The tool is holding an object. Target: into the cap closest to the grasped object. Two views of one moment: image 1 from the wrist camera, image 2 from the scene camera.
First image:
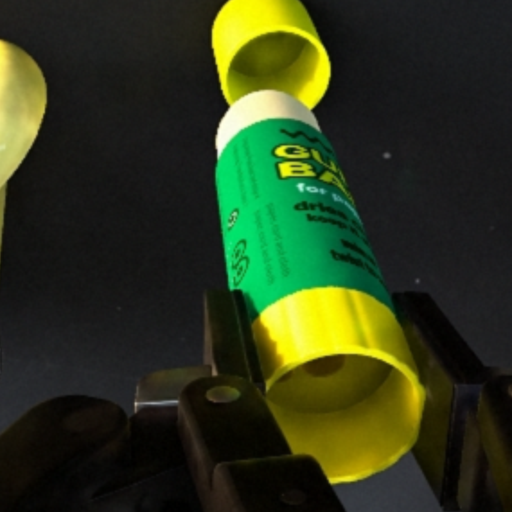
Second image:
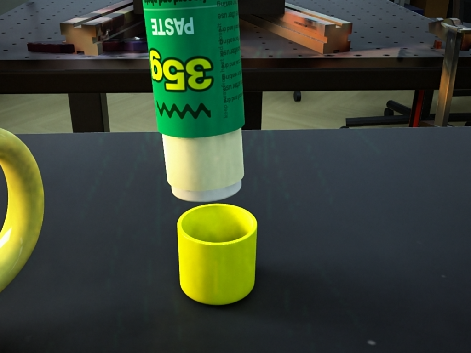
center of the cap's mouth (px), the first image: (275, 77)
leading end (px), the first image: (266, 132)
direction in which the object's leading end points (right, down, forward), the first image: [-0.06, -0.50, 0.86]
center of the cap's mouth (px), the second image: (217, 222)
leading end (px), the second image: (207, 189)
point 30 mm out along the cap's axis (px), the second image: (216, 151)
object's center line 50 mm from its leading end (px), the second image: (194, 46)
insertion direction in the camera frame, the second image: [-0.01, 0.90, 0.44]
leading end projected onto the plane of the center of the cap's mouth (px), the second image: (207, 233)
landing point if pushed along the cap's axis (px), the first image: (256, 98)
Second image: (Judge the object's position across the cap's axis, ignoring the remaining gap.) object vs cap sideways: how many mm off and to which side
3.7 mm, left
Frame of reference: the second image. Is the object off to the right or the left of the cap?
It's off to the left.
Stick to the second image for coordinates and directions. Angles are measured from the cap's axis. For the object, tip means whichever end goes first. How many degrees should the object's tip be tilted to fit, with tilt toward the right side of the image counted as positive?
-4.0°
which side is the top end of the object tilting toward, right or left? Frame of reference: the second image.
left
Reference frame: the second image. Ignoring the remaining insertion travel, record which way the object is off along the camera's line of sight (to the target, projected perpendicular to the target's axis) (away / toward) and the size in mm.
Toward, 7.4 mm
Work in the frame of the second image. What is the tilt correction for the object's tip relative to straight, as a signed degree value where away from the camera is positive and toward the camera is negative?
+5.5°
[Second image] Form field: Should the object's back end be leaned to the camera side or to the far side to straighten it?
The back end should be leaned 5.5° to the camera side.
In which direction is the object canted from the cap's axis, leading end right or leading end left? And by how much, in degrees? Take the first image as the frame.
right, 0.6°
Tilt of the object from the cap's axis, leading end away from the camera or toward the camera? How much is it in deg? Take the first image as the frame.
away, 6.7°
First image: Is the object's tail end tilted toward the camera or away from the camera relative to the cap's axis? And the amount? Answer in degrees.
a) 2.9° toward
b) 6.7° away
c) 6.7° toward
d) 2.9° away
c
